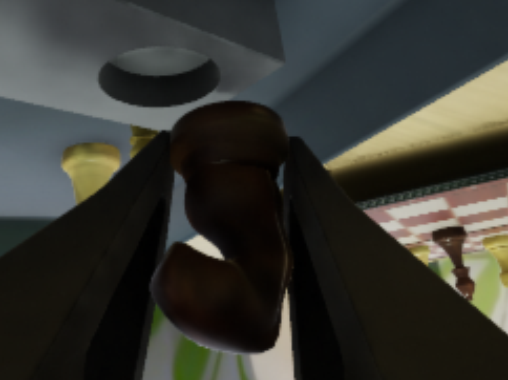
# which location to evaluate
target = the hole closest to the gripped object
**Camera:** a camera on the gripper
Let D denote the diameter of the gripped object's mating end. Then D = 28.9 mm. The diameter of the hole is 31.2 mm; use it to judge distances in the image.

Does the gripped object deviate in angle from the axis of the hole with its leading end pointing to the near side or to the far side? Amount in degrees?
8° to the far side

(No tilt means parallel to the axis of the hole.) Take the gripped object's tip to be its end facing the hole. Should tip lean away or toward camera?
toward

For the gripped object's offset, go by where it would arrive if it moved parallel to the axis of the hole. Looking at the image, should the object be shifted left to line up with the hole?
Yes

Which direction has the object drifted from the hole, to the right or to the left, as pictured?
It has drifted to the right.

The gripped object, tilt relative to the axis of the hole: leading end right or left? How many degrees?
1° right
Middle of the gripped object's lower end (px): (227, 132)
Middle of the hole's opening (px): (160, 80)
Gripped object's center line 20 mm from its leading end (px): (235, 211)
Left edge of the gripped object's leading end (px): (169, 136)
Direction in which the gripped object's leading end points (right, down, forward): [-0.10, -0.77, 0.63]
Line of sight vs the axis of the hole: 60°
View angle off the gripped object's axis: 59°
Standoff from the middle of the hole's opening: 1.6 cm
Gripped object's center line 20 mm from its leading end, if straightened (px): (236, 215)
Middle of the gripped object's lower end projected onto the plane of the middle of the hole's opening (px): (221, 75)
